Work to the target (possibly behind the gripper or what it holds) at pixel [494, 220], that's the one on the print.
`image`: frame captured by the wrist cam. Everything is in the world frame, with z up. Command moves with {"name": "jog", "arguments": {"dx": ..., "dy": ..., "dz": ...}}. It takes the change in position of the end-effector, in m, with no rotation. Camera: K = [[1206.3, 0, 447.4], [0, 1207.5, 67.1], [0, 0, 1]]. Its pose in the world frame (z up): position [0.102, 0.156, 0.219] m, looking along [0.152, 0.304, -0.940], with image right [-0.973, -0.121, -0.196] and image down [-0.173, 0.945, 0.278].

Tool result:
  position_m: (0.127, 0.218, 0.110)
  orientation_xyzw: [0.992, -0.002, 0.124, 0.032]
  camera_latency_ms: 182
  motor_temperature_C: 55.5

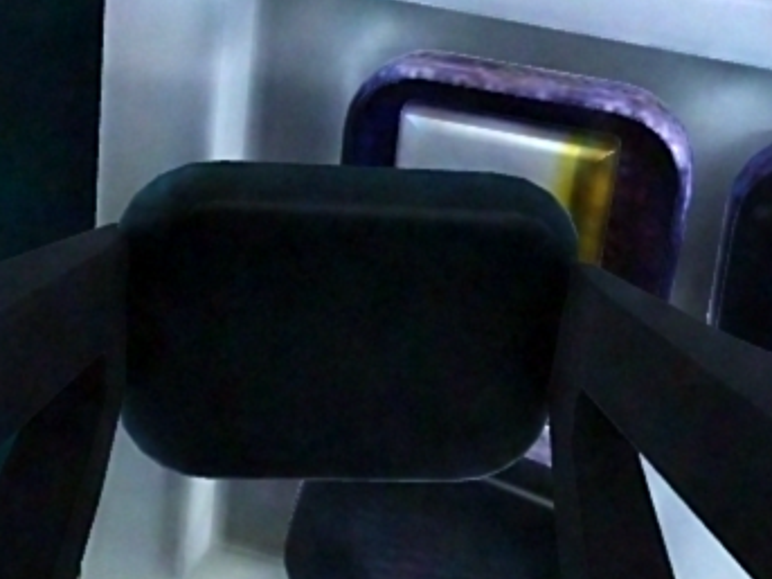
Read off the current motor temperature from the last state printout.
55.5 C

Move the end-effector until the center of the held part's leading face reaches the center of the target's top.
{"name": "jog", "arguments": {"dx": -0.010, "dy": 0.002, "dz": -0.038}}
